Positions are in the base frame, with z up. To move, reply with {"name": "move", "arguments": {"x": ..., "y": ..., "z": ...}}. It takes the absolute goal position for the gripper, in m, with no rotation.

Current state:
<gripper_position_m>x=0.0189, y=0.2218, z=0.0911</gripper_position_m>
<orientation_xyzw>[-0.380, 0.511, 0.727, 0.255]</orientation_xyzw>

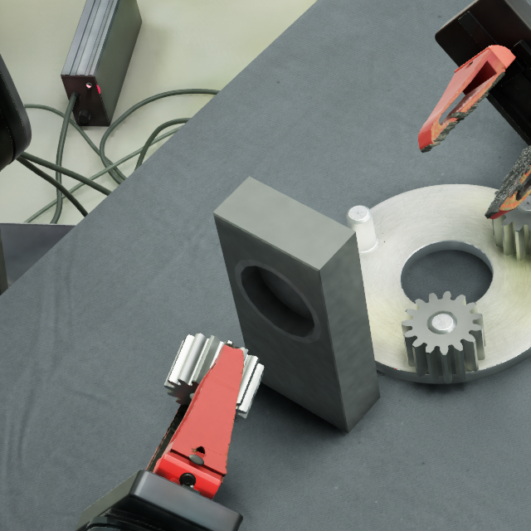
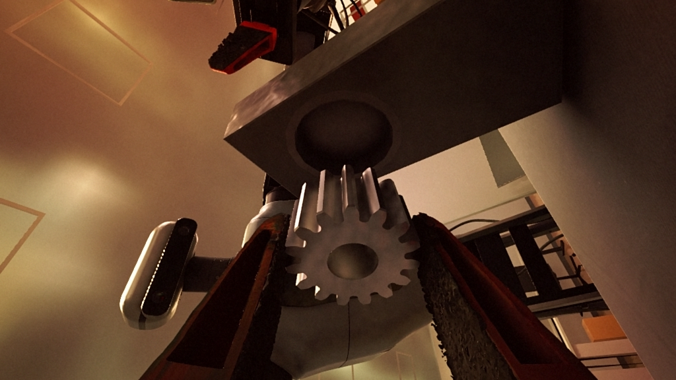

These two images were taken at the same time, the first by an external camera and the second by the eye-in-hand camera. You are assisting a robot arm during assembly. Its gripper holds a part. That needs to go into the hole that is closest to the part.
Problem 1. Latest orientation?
[-0.380, 0.511, 0.727, 0.255]
